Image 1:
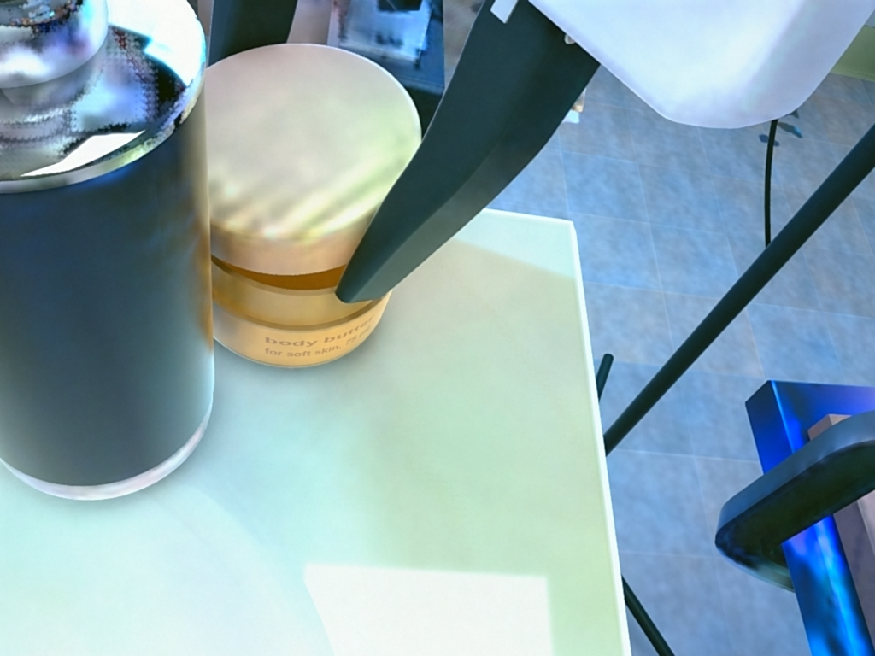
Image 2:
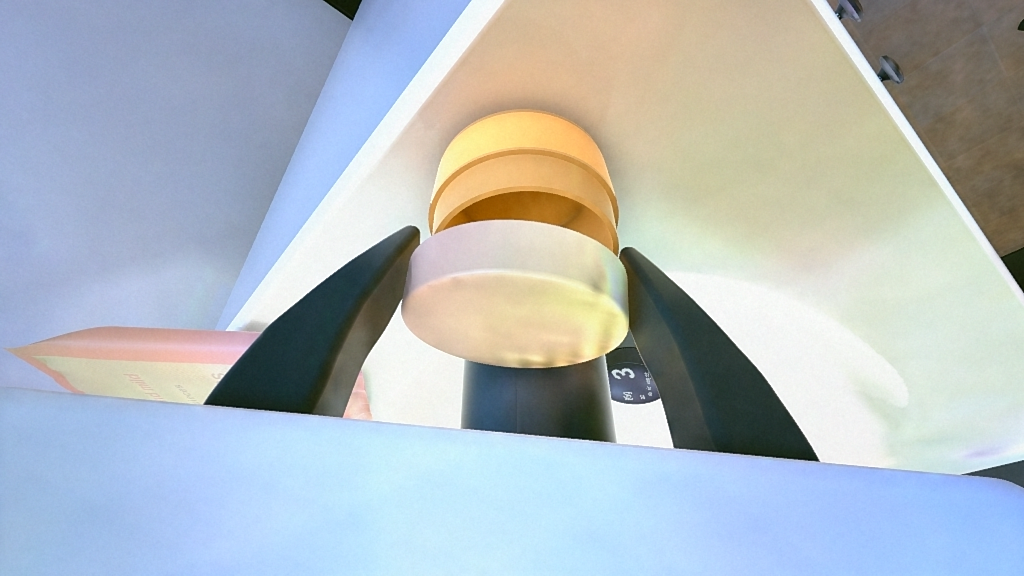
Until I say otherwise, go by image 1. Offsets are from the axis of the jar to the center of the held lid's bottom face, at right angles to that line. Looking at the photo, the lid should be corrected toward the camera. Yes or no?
Yes
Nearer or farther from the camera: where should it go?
nearer
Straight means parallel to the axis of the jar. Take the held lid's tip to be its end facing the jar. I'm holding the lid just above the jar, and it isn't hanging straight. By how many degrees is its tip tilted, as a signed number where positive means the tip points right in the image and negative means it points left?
11°
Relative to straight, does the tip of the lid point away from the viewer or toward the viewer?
away
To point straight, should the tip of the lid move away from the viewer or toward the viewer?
toward
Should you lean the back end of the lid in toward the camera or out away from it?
away
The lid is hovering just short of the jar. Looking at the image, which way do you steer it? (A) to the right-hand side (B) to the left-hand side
A
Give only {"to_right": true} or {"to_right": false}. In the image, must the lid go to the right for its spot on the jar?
{"to_right": true}
